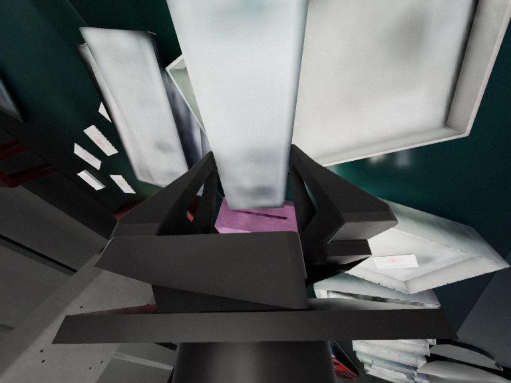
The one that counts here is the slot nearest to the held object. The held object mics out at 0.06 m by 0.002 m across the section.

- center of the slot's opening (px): (259, 214)

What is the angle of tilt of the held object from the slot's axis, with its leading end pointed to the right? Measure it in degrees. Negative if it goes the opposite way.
1

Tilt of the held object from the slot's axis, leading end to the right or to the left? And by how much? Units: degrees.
right, 1°
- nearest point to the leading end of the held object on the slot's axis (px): (259, 211)

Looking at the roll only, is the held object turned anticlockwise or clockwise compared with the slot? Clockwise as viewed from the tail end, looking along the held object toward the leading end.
anticlockwise

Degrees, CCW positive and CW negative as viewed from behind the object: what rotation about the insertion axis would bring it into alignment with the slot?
-10°

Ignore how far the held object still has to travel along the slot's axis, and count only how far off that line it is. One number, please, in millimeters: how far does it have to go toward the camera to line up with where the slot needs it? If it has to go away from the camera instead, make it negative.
+5 mm

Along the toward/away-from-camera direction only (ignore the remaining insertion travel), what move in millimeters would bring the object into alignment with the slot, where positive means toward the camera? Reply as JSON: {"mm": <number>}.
{"mm": 5}
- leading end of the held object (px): (256, 207)

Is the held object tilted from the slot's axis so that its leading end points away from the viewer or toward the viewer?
toward

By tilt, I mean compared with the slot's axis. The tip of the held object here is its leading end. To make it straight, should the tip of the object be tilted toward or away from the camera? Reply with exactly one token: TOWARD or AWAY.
AWAY
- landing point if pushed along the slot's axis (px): (256, 210)

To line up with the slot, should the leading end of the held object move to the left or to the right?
right

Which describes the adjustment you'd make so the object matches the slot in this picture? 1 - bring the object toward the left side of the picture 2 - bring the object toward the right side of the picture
2
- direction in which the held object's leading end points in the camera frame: [0.06, 0.69, 0.72]

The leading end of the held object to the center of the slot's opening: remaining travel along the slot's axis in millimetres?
Unclear at this size: probably 0 to 16 mm. A closer look would help.
